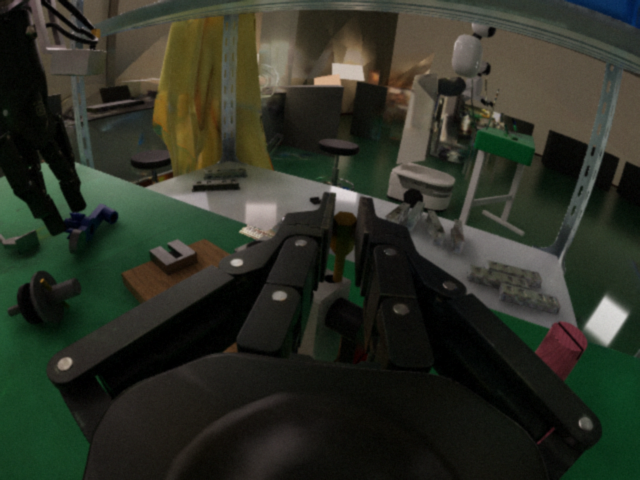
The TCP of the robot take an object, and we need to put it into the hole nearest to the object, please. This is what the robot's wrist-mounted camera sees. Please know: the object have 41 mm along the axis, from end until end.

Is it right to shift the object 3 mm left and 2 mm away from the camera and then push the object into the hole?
No. Swing the object's upper end 14° away from the camera, pivoting on its lower end. Then make that move, and slide it straight in.

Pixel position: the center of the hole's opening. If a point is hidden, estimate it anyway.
(331, 278)

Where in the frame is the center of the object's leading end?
(337, 280)

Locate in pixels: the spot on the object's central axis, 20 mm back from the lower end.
(341, 252)

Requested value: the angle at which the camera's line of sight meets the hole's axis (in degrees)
56°

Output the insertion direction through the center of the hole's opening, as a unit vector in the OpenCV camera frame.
[-0.10, 0.88, 0.47]

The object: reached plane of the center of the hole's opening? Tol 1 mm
Yes

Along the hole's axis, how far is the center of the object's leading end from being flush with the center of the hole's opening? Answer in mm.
1 mm

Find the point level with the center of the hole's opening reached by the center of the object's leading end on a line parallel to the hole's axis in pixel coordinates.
(337, 281)

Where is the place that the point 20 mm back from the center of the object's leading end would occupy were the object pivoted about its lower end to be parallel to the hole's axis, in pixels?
(342, 247)

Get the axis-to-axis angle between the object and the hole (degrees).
14°
